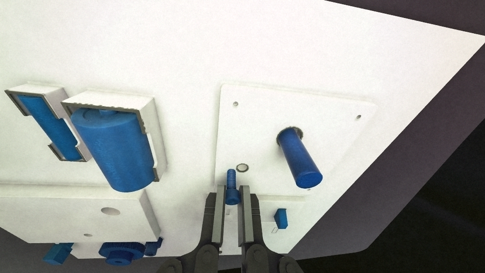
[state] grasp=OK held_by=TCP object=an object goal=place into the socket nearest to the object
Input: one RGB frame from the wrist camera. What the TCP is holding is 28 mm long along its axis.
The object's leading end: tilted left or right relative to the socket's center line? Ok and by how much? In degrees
0 deg
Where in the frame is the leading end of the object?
[231, 171]
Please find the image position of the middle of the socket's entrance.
[242, 168]
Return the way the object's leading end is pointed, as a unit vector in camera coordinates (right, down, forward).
[-0.07, -0.65, 0.75]
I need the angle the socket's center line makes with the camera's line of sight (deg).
49
